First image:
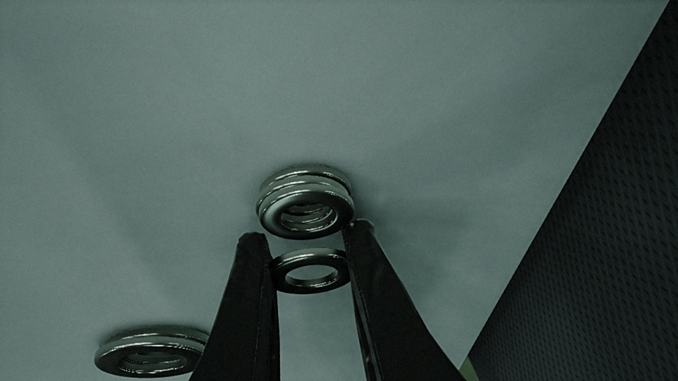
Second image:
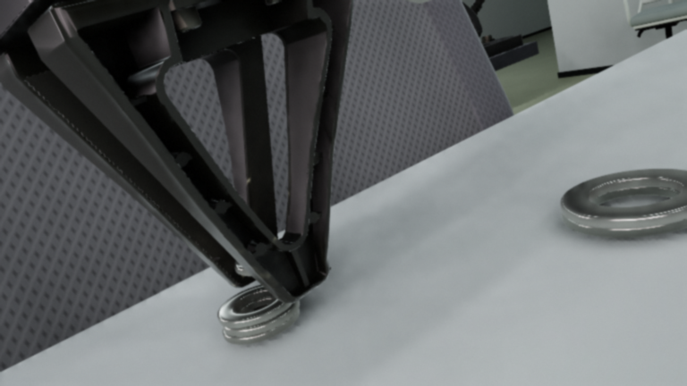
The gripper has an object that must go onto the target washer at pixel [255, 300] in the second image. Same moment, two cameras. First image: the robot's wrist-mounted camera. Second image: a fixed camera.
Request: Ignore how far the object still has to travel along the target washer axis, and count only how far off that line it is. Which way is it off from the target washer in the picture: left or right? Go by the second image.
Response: Right

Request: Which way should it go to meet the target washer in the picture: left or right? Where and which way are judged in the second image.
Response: Left

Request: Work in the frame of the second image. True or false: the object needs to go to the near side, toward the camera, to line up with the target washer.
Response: True

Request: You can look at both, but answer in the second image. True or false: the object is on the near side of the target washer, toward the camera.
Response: False

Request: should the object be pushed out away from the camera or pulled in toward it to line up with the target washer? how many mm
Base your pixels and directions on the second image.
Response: pulled in toward the camera, 3.2 mm
